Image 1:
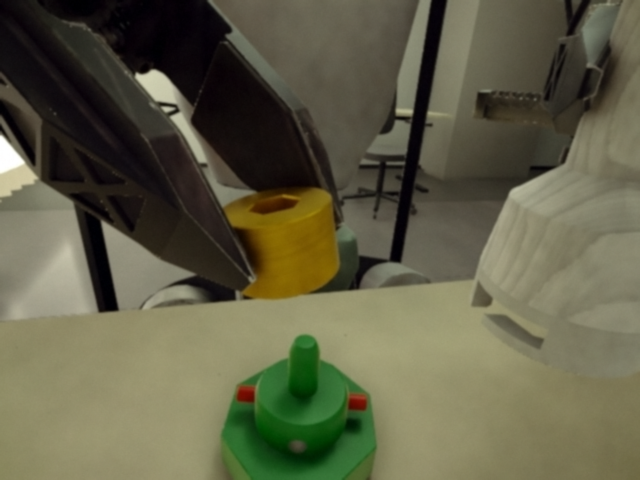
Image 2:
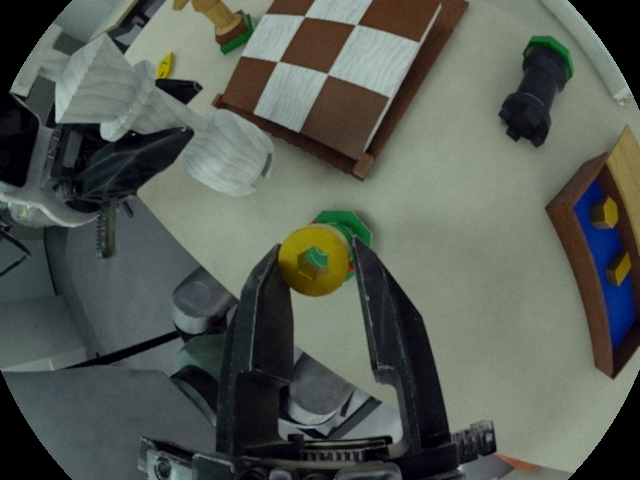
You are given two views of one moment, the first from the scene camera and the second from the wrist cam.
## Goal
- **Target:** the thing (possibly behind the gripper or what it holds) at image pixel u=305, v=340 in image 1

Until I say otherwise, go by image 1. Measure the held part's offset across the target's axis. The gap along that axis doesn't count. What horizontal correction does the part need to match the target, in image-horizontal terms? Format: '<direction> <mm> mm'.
right 5.6 mm
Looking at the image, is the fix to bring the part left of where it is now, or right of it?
The fix is to bring it right.
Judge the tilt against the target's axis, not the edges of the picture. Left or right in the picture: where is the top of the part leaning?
Left
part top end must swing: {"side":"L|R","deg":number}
{"side":"R","deg":11.3}
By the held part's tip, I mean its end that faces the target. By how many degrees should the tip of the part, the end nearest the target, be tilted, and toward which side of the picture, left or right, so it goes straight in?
11.3° to the left
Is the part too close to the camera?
Yes.
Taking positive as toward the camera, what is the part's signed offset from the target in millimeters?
+2.1 mm
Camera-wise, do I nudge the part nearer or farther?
farther
